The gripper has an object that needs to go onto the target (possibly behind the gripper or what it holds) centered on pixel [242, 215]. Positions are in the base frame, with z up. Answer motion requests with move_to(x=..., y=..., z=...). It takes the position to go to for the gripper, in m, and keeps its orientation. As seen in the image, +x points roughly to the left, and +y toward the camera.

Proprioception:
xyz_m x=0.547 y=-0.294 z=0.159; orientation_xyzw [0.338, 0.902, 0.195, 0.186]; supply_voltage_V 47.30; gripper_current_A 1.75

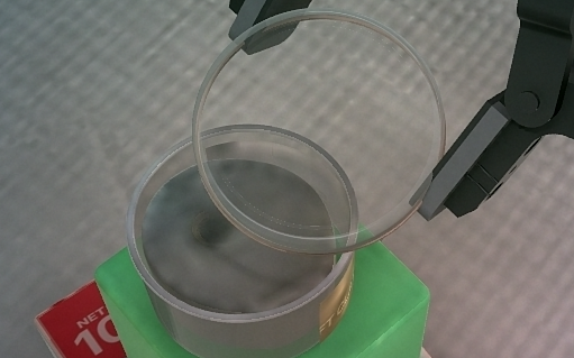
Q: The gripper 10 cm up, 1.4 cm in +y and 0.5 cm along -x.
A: move_to(x=0.542, y=-0.280, z=0.259)
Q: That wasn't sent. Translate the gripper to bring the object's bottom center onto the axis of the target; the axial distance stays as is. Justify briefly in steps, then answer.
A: Now at x=0.547 y=-0.294 z=0.159
Move by x=0.020 y=0.016 z=0.000
x: 0.547 + 0.020 = 0.567
y: -0.294 + 0.016 = -0.278
z: 0.159 + 0.000 = 0.159
Answer: move_to(x=0.567, y=-0.278, z=0.159)
